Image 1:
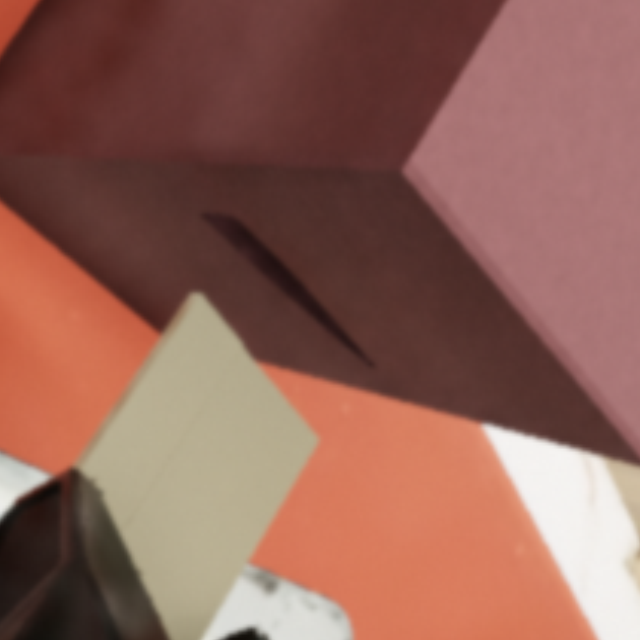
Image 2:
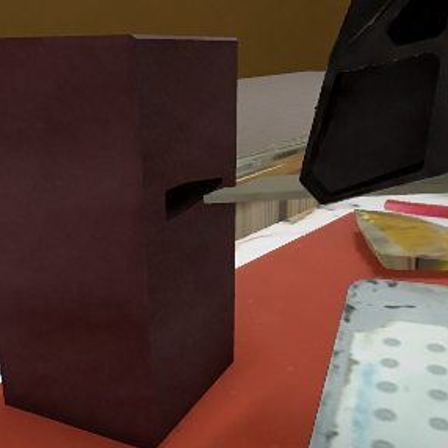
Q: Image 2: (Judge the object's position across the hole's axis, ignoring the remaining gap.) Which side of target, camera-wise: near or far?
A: Near.
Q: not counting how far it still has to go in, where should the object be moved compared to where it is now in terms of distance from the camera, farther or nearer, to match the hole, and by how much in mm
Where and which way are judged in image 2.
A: farther, 1.0 mm
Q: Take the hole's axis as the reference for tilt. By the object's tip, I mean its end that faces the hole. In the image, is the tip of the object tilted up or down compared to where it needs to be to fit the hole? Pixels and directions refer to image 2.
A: down
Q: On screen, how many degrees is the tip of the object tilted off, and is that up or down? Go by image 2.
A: 7.4°, down
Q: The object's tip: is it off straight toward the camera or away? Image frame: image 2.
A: Away, by 10.3°.
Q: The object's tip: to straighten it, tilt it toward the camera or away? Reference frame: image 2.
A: Toward, by 10.3°.
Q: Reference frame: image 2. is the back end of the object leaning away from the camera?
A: no
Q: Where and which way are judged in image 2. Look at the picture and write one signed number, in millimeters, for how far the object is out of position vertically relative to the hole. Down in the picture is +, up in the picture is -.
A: -1.4 mm
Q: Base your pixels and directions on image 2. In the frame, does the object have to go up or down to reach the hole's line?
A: It has to go down in the frame.
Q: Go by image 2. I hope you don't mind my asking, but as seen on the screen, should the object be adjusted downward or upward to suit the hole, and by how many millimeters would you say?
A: Downward, 1.4 mm
